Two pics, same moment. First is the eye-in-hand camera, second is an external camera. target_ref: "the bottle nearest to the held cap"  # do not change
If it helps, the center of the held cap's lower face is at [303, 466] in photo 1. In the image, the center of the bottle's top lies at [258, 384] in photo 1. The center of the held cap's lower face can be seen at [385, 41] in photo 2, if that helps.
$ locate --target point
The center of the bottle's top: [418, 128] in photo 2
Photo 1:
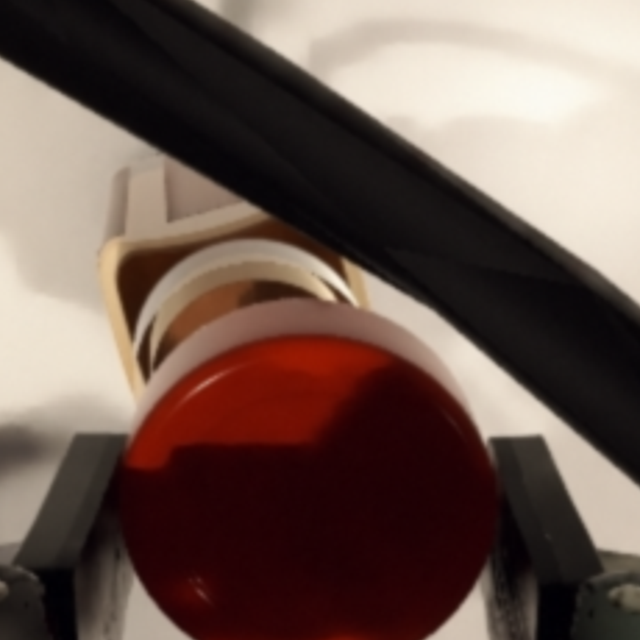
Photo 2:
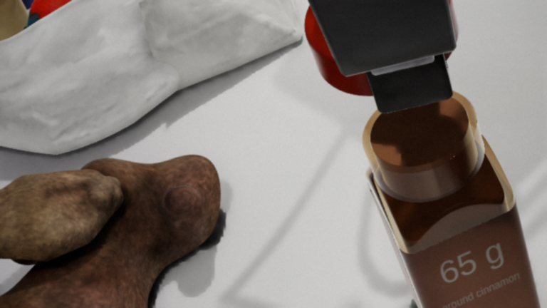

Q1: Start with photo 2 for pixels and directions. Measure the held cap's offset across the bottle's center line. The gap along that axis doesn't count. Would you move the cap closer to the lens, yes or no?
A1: Yes
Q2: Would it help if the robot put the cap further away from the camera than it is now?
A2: No
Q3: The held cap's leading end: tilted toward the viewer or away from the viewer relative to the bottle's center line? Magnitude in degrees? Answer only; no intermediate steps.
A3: Away, 5°
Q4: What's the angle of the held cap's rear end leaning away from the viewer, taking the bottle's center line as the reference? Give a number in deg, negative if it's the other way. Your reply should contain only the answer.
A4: -5
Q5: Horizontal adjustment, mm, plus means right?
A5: 1 mm
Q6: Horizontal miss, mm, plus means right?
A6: -1 mm
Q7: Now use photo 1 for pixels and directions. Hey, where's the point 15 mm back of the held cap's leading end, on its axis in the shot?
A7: [306, 519]
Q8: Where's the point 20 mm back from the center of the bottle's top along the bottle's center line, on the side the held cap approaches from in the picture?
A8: [268, 433]
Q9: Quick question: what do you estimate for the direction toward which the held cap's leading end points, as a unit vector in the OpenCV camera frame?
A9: [0.01, -0.37, 0.93]
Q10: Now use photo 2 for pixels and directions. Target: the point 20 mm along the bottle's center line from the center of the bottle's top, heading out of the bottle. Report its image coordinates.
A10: [404, 84]
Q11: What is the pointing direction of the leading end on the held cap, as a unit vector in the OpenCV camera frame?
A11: [0.31, 0.61, 0.73]
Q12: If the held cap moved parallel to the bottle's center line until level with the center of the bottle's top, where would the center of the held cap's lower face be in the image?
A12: [412, 122]
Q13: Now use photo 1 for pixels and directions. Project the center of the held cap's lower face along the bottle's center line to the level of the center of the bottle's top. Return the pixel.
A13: [279, 373]
